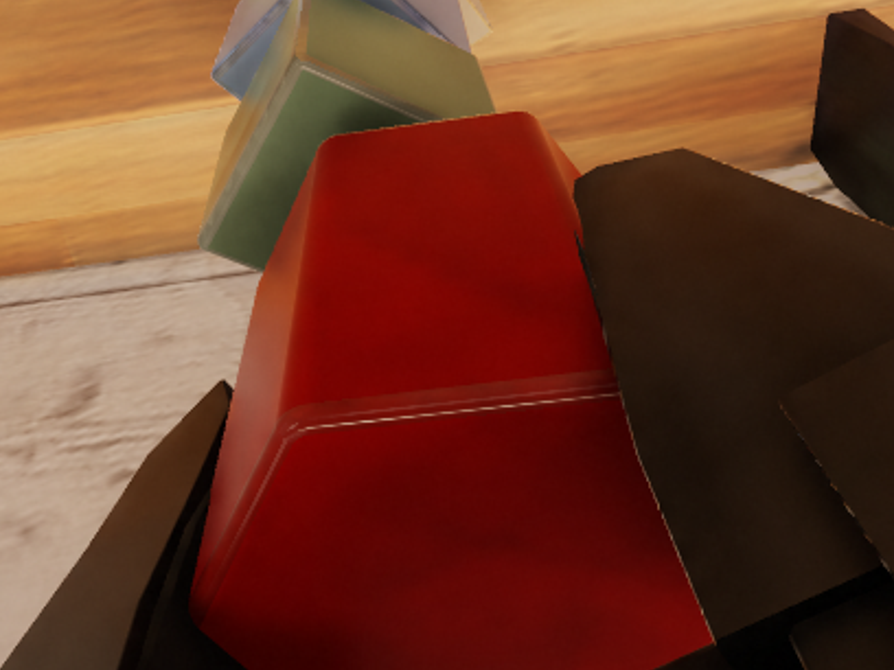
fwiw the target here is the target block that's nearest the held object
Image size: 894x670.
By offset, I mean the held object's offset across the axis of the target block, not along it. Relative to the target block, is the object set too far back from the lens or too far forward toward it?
Too far back from the lens, 5 mm.
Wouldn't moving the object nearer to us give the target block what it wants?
Yes
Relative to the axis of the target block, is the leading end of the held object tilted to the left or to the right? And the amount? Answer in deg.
Right, 1 degree
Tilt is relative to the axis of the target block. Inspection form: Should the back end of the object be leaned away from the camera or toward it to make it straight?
The back end should be leaned 3° away from the camera.
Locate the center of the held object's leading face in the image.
(443, 265)
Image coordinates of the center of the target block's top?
(351, 205)
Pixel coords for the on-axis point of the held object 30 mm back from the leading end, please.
(481, 487)
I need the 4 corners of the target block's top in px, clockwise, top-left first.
(295, 52), (519, 155), (398, 332), (191, 252)
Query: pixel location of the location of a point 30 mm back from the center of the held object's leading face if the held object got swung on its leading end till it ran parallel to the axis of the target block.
(490, 502)
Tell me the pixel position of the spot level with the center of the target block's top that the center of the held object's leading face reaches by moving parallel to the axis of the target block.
(436, 231)
